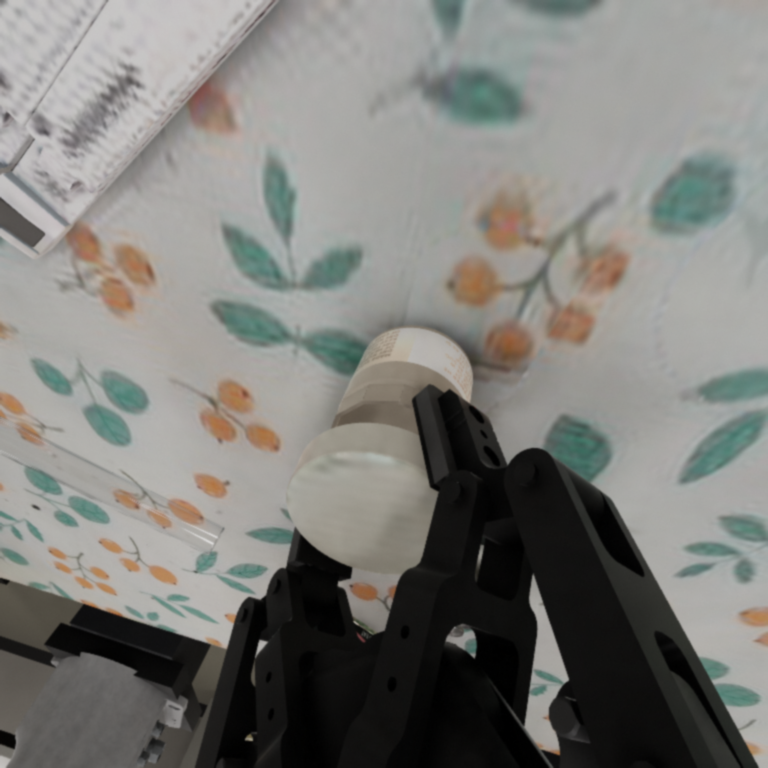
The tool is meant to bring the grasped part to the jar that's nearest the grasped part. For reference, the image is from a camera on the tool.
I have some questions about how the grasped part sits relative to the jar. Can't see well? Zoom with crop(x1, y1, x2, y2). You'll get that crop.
crop(210, 330, 500, 620)
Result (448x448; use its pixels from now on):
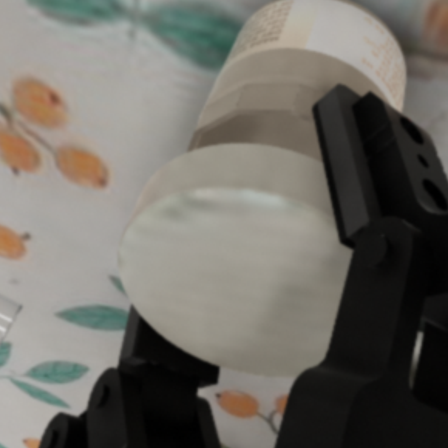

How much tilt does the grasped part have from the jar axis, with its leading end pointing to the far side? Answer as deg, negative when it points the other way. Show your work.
If it were straight, the grasped part would be seen about 53° from end-on
It's seen about 49° from end-on
Its back end leans 53 - 49 = 4° to the near side, so its leading end points to the far side
Final answer: +4

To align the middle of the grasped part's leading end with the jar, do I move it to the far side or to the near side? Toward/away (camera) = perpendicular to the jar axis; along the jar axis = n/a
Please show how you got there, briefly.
Leading end at (263, 245), jar at (282, 189)
Gap along the axis ≈ 18.2 mm
Pushed straight on, it lands at (281, 183)
Its miss has a component of 5.6 px to the near side
Scale that way ≈ 2.97 px/mm
Offset = 5.6 / 2.97 = 1.9 mm
Final answer: far side

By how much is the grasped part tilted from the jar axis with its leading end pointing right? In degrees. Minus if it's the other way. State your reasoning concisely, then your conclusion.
Leading end at (263, 245)
10 mm back along its center line: (253, 283)
If it were straight, that would be at (251, 285)
The difference has a component of 1.4 px right
At about 5.09 px/mm, that's 1.4 / 5.09 = 0.3 mm
Its back end leans asin(0.3 / 10) = 2° that way, so its leading end points left
Final answer: -2
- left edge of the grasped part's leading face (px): (137, 208)
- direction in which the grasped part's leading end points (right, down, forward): [0.19, -0.56, 0.81]
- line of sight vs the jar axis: 48°
